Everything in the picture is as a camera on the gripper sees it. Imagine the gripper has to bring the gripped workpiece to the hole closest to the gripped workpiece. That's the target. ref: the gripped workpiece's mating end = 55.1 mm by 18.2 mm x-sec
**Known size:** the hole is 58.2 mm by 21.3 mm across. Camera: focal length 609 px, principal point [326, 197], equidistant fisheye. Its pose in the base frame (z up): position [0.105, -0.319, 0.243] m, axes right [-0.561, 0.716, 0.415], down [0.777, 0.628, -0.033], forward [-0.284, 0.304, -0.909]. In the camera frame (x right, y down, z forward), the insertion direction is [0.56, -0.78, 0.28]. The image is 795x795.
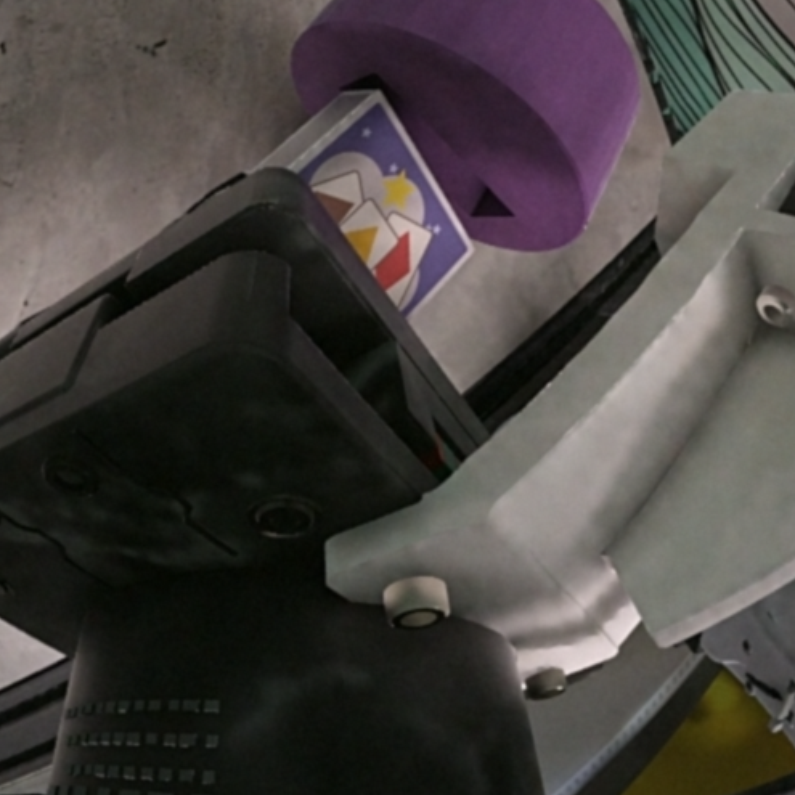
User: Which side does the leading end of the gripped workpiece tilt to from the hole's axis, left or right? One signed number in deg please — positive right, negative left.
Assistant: 11
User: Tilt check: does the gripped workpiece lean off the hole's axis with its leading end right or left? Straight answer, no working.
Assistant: right
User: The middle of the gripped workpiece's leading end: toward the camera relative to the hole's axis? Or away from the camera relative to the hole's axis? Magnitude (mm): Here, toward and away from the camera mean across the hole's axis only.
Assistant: 0.1 mm toward
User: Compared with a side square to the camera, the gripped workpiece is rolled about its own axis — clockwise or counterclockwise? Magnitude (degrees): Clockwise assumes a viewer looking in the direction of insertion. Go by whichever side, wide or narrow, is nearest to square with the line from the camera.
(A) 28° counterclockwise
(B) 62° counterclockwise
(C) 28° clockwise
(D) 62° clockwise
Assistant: C
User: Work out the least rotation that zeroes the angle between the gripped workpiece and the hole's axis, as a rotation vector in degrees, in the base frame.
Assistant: [0, -3, 11]
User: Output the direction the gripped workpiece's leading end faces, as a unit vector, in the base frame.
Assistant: [-0.98, 0.19, 0.05]
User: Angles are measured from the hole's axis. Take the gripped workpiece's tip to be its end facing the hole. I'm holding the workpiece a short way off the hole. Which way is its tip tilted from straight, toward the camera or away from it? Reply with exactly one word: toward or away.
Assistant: away
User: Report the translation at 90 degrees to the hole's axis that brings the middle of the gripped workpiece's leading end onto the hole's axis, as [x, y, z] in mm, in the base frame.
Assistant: [0.0, 0.6, 0.2]
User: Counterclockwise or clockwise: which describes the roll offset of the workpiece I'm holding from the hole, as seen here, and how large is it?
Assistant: Clockwise, 9°.
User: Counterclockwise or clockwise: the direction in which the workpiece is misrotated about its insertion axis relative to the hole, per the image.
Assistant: clockwise
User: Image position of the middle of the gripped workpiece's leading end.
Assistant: [413, 171]
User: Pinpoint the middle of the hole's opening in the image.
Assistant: [428, 152]
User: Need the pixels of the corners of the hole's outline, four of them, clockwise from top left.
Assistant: [337, 88], [375, 72], [516, 216], [470, 217]
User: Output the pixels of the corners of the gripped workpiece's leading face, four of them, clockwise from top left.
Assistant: [345, 89], [381, 87], [477, 249], [438, 238]
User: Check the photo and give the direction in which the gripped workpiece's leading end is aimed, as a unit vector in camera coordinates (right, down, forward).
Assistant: [0.71, -0.65, 0.29]
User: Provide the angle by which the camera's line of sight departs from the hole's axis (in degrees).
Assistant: 64
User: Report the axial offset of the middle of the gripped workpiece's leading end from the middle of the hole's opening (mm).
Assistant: 7.3
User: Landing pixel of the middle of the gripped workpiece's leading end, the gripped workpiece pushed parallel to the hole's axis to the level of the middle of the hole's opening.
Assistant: [427, 151]
